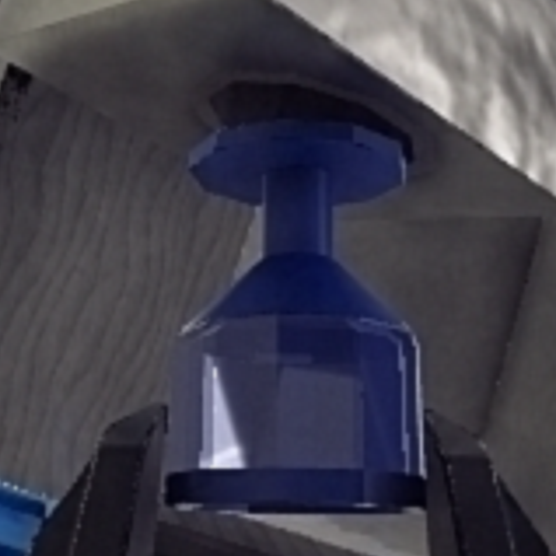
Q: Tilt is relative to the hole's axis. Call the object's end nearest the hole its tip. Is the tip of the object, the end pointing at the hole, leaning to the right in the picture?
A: No
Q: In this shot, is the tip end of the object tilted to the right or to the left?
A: It's tilted to the left.
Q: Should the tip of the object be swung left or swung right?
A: It should be swung right.
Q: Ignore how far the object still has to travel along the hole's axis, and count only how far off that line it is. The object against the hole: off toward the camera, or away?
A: toward the camera
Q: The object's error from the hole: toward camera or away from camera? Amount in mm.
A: Toward camera, 3.4 mm.
